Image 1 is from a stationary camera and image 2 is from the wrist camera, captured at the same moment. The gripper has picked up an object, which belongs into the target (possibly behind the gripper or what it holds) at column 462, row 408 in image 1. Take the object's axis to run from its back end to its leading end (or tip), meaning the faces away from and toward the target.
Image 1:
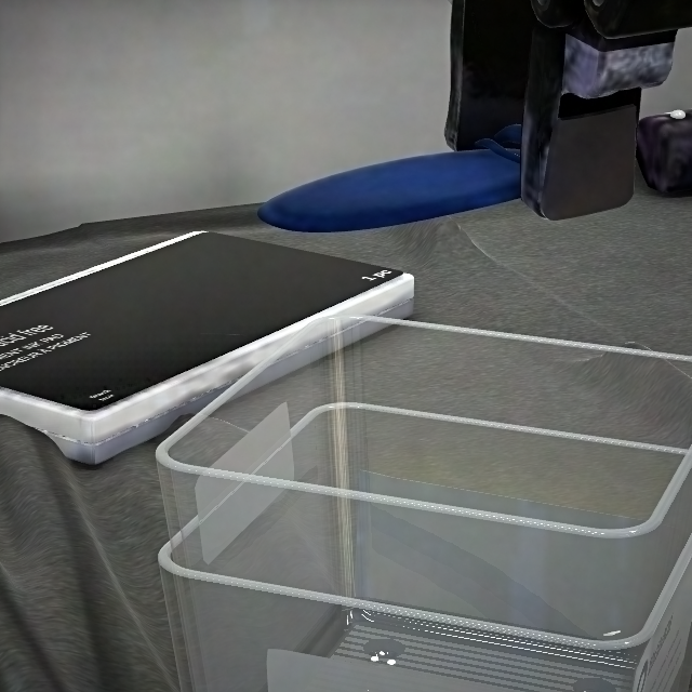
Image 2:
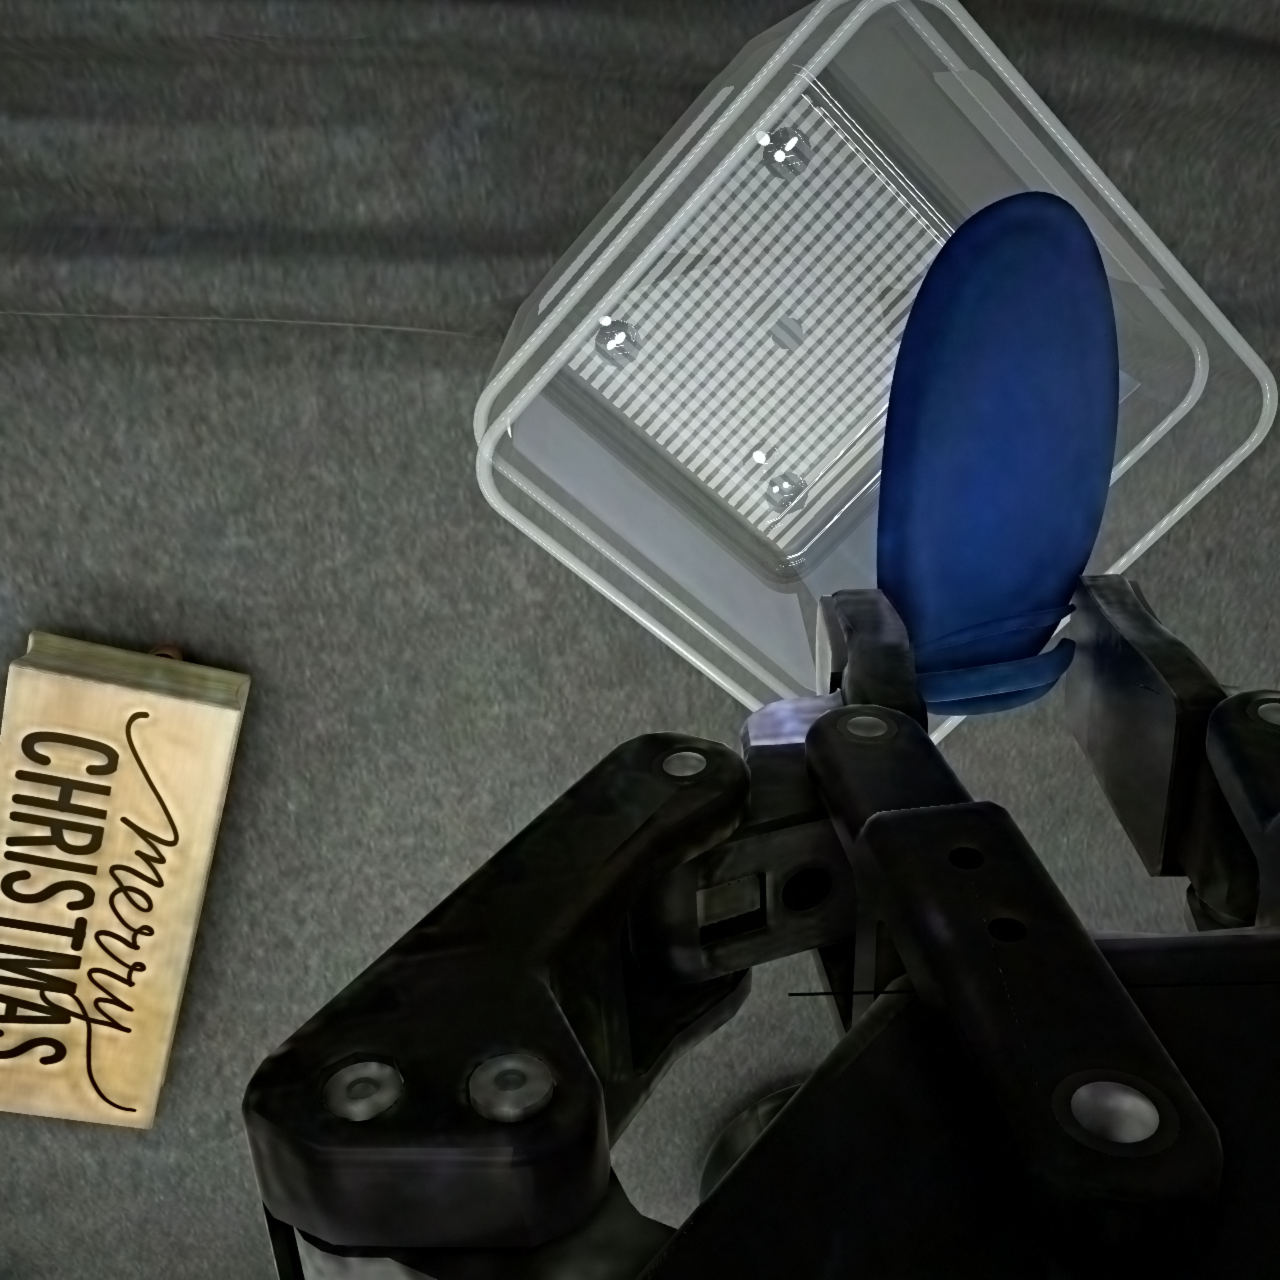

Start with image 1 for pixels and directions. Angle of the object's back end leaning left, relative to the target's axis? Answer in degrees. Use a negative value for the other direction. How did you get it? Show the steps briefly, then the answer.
Leading end at [419, 189]
10 mm back along its center line: [417, 142]
If it were straight, that would be at [420, 139]
The difference has a component of 2.6 px left
At about 5.14 px/mm, that's 2.6 / 5.14 = 0.5 mm
Its back end leans asin(0.5 / 10) = 3° that way, so its leading end points right
Final answer: 3
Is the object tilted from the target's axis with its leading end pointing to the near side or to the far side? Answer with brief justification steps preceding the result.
If it were straight, the object would be seen about 75° from end-on
It's seen about 65° from end-on
Its back end leans 75 - 65 = 10° to the near side, so its leading end points to the far side
Final answer: far side
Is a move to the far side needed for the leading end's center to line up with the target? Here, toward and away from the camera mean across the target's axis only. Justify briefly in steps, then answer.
Image 1: leading end at [419, 189], target at [462, 408]
Image 2: leading end at [995, 468], target at [889, 440]
Let g be the gap along the axis, d the offset away from image 1's camera, and s the offset to the right in image 1
s ≈ -9.9 mm
In image 1 it looks 42.7 mm out along the axis: 0.93 g + 0.36 d = 42.7
In image 2 it looks 11.7 mm out along the axis: 0.43 g + 0.85 d + 0.31 s = 11.7
Solving: g = 48.7 mm, d = -7.3 mm
Final answer: yes
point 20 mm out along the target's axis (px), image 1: [465, 316]
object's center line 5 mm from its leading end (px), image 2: [1005, 477]
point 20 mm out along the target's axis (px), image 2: [928, 481]
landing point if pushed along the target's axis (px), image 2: [883, 368]
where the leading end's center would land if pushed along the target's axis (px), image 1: [414, 418]
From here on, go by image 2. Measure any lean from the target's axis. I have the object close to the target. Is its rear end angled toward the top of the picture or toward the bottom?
Top
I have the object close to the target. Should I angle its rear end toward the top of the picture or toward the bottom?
Bottom
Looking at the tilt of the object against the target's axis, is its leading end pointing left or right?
right
